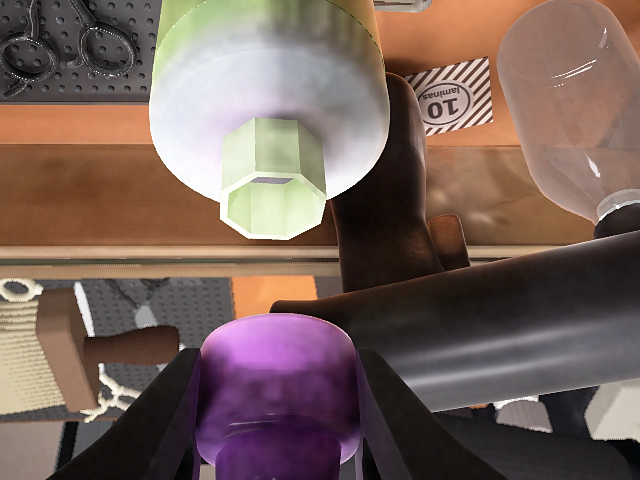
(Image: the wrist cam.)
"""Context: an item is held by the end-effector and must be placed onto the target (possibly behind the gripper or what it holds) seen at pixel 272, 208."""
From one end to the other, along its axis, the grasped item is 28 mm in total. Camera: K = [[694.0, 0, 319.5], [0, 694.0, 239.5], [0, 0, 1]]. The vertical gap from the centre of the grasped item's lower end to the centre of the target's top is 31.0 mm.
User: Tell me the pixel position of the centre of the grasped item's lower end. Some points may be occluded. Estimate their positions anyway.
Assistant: (278,351)

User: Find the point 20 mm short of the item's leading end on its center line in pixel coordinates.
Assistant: (278,462)

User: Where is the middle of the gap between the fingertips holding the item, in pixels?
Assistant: (279,375)

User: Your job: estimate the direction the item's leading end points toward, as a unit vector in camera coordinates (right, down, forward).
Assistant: [-0.04, -0.78, 0.62]

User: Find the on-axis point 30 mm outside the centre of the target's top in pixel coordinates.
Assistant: (275,339)

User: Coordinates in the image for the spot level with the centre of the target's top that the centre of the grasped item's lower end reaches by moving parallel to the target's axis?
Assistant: (275,216)

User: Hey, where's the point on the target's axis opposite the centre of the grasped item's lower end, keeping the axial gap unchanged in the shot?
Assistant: (275,344)

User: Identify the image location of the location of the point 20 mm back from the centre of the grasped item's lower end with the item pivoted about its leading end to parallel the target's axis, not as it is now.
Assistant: (280,463)

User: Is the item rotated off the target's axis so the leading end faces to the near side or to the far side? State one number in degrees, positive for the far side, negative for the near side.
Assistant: +1

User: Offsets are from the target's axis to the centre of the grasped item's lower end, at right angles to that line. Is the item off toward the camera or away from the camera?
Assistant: away from the camera

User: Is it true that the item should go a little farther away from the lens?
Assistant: No

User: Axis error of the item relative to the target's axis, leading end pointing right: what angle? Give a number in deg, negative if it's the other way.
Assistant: +1

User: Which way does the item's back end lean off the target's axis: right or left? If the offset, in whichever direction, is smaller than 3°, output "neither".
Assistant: neither
